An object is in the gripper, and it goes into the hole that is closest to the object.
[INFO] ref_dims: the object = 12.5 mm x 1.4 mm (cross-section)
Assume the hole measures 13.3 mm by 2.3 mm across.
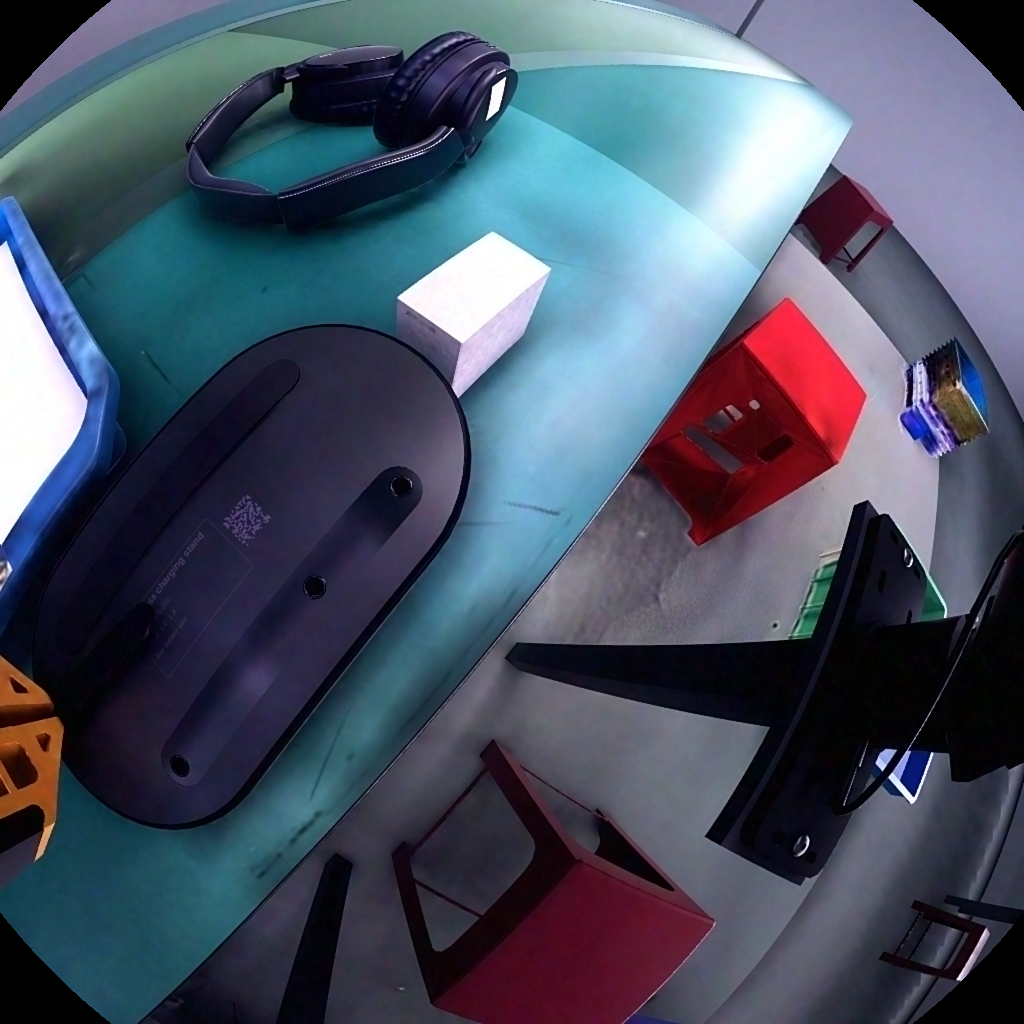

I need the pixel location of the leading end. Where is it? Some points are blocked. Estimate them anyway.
(151, 609)

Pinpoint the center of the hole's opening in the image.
(420, 321)

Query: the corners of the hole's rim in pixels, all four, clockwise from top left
(405, 309), (436, 330), (436, 335), (405, 313)

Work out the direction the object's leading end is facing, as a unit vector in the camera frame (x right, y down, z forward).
[0.70, -0.62, 0.36]

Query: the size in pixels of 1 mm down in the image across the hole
3.1

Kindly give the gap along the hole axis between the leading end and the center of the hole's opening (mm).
115.9 mm

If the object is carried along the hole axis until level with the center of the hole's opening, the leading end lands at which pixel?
(422, 322)

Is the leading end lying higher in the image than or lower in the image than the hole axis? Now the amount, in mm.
lower, 0.5 mm

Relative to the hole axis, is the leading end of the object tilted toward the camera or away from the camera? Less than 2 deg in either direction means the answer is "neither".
toward

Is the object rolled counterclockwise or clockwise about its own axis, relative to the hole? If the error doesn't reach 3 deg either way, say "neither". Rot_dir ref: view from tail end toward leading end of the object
counterclockwise

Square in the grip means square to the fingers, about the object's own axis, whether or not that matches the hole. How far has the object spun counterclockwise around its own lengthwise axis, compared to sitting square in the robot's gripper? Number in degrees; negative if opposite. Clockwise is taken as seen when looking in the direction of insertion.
27

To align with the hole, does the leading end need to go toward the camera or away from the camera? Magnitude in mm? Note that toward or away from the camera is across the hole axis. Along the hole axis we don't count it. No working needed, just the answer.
away, 0.3 mm
